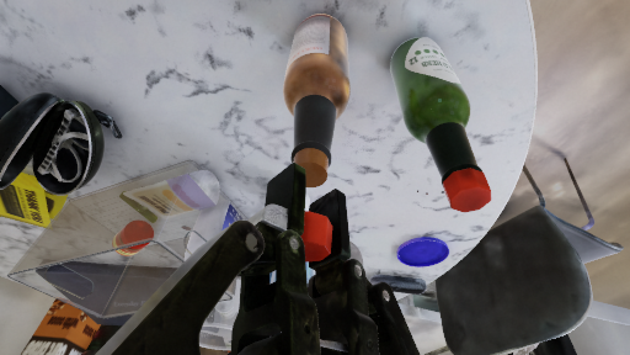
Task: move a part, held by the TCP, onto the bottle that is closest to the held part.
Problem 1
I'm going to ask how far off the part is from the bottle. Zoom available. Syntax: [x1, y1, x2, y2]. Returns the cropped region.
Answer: [230, 90, 400, 260]
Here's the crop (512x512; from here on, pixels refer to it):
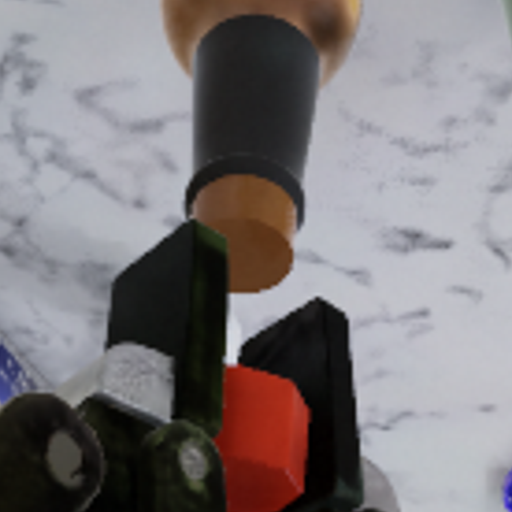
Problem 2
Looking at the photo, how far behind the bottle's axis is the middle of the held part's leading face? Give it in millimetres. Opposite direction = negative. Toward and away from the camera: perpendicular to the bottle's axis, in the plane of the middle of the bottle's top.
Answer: -4
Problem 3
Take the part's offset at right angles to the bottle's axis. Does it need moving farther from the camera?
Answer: Yes.
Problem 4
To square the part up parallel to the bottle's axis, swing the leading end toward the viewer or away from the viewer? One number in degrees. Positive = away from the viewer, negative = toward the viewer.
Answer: +8
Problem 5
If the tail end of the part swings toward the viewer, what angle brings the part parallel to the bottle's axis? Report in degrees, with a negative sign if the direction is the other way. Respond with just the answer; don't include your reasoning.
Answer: +8
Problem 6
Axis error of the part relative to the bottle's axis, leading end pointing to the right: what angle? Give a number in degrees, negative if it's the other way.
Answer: -1
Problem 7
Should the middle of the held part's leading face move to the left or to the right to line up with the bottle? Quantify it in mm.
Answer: 0 mm
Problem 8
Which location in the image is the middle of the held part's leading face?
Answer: (230, 404)
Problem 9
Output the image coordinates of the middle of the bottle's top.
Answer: (240, 257)
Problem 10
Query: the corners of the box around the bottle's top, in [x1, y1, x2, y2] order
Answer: [186, 217, 293, 294]
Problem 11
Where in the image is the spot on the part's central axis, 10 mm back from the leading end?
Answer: (226, 463)
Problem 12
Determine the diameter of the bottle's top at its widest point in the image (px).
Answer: 108
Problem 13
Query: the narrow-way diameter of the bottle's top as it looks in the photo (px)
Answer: 76
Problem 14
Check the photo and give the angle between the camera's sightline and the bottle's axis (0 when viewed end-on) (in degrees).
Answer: 45
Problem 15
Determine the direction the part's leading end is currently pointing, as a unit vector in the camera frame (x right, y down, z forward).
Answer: [0.04, -0.80, 0.60]
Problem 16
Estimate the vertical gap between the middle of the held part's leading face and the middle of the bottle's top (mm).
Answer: 37
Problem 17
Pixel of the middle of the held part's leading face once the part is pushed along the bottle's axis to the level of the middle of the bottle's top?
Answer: (243, 241)
